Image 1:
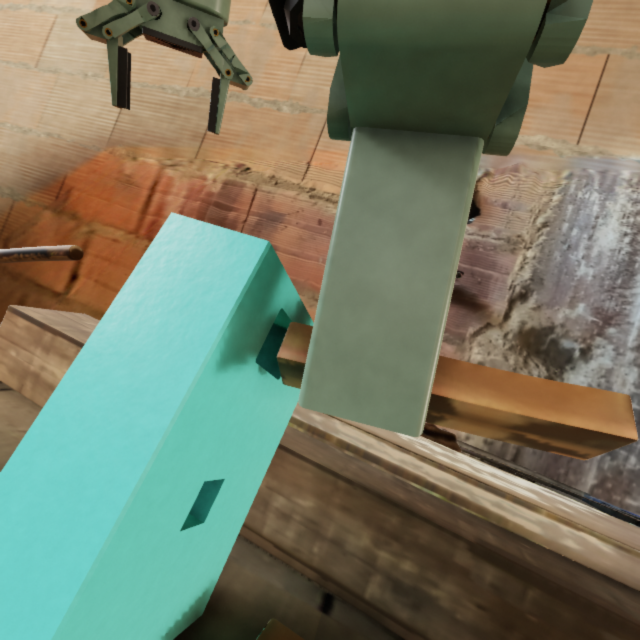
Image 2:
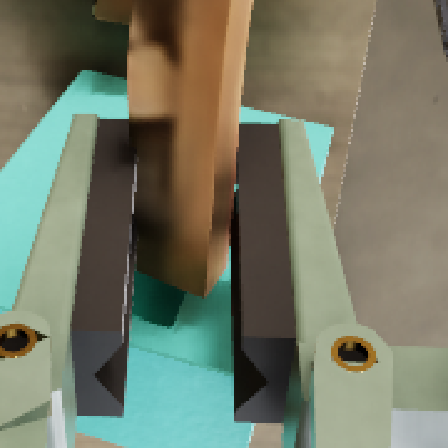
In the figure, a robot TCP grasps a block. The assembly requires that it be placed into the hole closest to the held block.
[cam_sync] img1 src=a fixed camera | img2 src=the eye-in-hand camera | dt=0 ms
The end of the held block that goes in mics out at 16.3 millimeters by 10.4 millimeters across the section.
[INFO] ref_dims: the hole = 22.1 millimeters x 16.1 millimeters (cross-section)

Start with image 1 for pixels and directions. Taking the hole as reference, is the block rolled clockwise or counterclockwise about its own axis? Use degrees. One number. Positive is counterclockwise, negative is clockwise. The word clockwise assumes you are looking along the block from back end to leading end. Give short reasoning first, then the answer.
Across its leading end, its midline runs from (277,371) to (291,336)
Matched to the hole, that would run from (278,373) to (290,334)
So it's rolled about 14° clockwise
So: -14
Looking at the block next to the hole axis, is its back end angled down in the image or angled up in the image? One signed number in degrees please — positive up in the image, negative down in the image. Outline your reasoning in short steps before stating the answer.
Leading end at (284,353)
50 mm back along its center line: (495,404)
If it were straight, that would be at (492,438)
The difference has a component of 32.7 px up in the image
At about 4.67 px/mm, that's 32.7 / 4.67 = 7.0 mm
Its back end leans asin(7.0 / 50) = 8° that way, so its leading end points down in the image
So: 8
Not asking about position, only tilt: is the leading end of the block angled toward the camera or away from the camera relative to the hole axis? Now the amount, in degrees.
Toward, 5 degrees
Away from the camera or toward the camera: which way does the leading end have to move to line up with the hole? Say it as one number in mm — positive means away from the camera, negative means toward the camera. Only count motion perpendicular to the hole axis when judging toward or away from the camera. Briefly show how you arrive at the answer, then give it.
Image 1: leading end at (284,353), hole at (280,346)
Image 2: leading end at (181,270), hole at (130,288)
Let g be the gap along the axis, d the offset away from image 1's camera, and s the offset downward in image 1
s ≈ 1.3 mm
In image 1 it looks 1.7 mm out along the axis: 0.93 g + 0.38 d = 1.7
In image 2 it looks 9.7 mm across the axis (right is positive): -1.0 d + 0.07 s = 9.7
Solving: g = 5.8 mm, d = -9.6 mm
So: 9.6
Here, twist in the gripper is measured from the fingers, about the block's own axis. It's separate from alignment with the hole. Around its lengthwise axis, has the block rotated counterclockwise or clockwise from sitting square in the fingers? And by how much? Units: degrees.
Clockwise, 28 degrees
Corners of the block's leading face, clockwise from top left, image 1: (287,319), (294,351), (282,385), (271,356)
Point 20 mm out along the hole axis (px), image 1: (344,372)
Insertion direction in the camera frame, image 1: [-0.90, -0.32, 0.30]
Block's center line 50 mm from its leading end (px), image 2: (189,61)
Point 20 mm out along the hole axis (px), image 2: (139,208)
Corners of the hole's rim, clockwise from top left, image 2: (91,251), (192,279), (171,329), (64,298)
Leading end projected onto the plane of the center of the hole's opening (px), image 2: (178,292)
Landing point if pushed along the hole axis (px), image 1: (265,345)
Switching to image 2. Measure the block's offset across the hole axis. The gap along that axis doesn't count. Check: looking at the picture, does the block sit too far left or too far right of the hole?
Too far right
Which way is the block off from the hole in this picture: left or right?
right
